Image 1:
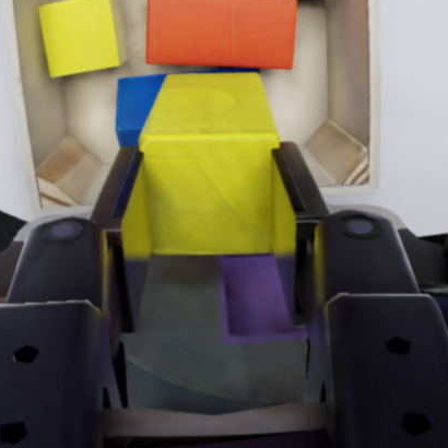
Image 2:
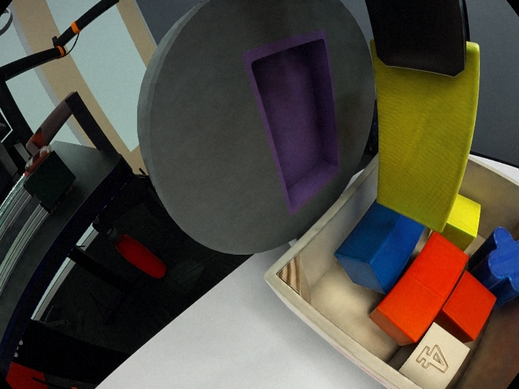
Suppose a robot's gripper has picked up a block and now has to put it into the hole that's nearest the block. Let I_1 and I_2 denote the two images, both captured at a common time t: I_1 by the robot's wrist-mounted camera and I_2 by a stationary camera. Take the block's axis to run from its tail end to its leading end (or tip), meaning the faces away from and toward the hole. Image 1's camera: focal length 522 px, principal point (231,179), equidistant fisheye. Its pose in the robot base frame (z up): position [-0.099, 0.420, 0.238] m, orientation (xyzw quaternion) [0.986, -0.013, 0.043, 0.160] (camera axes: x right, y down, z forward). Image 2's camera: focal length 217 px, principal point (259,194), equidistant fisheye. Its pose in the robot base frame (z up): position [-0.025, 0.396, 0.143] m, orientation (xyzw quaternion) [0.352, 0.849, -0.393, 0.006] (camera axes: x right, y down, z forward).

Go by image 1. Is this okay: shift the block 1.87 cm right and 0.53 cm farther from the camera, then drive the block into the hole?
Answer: Not yet. Swing the block's tail end 5.7 degrees farther from the camera, pivoting on its leading end. Twist it 2.6 degrees counterclockwise, as seen from its tail end. Then make that move, and guide it straight in.
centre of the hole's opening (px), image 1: (278,273)
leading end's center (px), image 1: (213,199)
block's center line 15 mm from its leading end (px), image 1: (212,148)
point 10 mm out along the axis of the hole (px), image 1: (279,243)
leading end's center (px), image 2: (394,119)
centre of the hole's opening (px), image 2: (308,129)
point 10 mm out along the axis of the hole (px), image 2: (330,137)
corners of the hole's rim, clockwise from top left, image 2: (249,62), (323,38), (338,168), (291,210)
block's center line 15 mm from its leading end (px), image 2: (433,129)
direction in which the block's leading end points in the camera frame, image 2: [-0.56, -0.37, 0.74]
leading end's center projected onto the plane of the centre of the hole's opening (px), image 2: (336,102)
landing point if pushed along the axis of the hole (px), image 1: (215,281)
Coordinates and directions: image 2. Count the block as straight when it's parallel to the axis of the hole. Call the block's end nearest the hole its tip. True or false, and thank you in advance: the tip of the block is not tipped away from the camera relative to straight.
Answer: False
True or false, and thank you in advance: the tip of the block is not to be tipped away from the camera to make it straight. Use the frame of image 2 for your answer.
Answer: True
